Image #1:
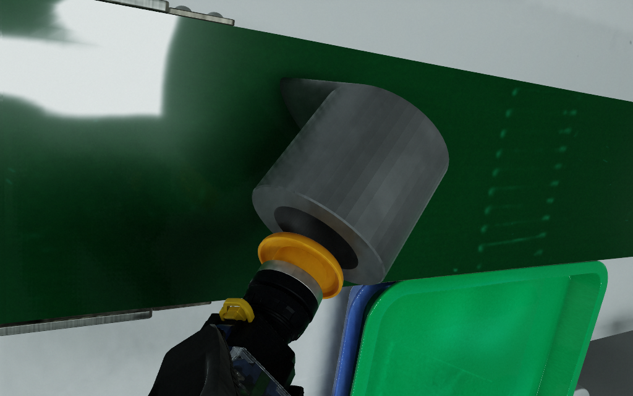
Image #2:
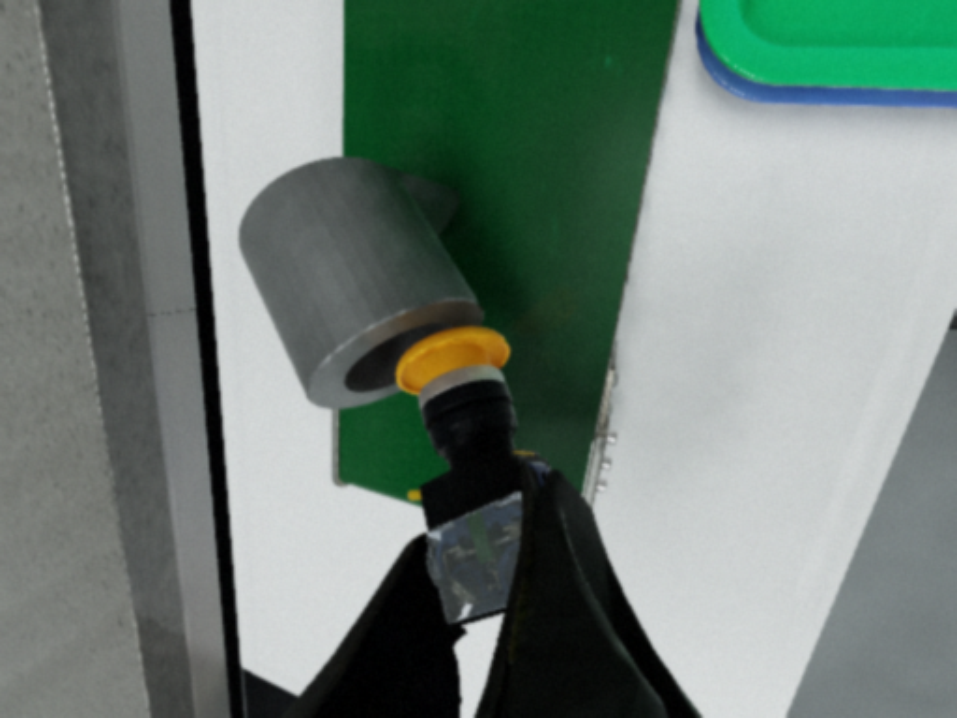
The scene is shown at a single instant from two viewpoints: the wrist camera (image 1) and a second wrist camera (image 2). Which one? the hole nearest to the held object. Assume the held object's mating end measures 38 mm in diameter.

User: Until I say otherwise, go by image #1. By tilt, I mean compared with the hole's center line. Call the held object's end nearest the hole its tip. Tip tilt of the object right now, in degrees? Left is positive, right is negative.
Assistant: +5°
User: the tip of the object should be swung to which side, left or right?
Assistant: right
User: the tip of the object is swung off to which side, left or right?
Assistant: left
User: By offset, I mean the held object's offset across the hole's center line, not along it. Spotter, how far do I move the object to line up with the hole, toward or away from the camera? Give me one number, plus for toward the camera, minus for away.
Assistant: +15 mm
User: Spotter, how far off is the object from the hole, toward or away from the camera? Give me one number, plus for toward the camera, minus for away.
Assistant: -15 mm
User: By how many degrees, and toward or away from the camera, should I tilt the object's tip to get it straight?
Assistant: 15 degrees, toward the camera.
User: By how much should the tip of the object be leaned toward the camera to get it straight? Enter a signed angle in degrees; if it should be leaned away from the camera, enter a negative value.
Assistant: 15°
